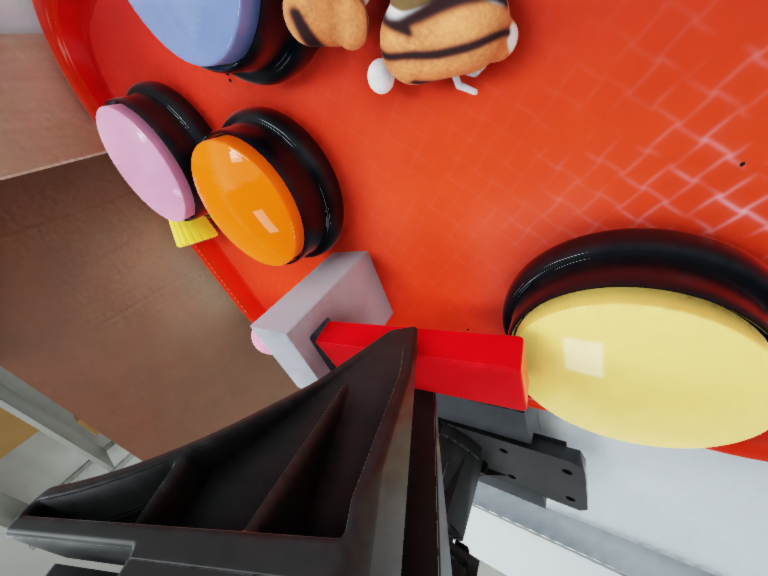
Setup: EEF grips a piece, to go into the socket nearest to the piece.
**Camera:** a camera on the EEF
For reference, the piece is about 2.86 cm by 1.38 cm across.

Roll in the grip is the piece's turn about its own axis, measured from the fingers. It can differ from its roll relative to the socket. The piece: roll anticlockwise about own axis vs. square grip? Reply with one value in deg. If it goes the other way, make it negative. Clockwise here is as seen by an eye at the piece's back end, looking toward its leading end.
+7
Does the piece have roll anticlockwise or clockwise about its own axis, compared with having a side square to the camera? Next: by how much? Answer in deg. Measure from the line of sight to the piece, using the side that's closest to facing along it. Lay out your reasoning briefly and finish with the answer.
Across its leading end, its midline runs from [328, 358] to [341, 337]
Square to the camera, that would run from [332, 360] to [337, 334]
So it's rolled about 31° clockwise
So: clockwise, 31°
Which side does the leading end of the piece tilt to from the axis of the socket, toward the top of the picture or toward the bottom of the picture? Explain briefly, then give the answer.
Leading end at [334, 347]
50 mm back along its center line: [421, 360]
If it were straight, that would be at [418, 366]
The difference has a component of 7.1 px toward the top of the picture
At about 2.41 px/mm, that's 7.1 / 2.41 = 2.9 mm
Its back end leans asin(2.9 / 50) = 3° that way, so its leading end points toward the bottom of the picture
So: down
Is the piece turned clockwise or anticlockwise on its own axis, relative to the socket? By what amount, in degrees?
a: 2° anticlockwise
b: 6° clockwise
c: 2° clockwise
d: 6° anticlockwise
d
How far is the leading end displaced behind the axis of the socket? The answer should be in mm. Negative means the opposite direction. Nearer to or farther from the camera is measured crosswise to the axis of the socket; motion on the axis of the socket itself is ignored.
+0.7
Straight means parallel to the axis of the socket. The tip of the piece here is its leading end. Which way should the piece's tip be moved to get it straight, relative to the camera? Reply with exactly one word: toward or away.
away
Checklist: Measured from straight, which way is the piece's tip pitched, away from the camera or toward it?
The tip is pitched 2° toward the camera.
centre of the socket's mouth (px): [331, 347]
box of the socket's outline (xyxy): [308, 316, 350, 377]
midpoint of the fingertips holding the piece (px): [413, 355]
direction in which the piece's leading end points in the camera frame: [-0.85, 0.00, 0.53]
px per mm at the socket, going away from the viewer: 1.3
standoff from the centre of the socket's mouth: 1.6 mm
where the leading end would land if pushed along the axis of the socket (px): [332, 346]
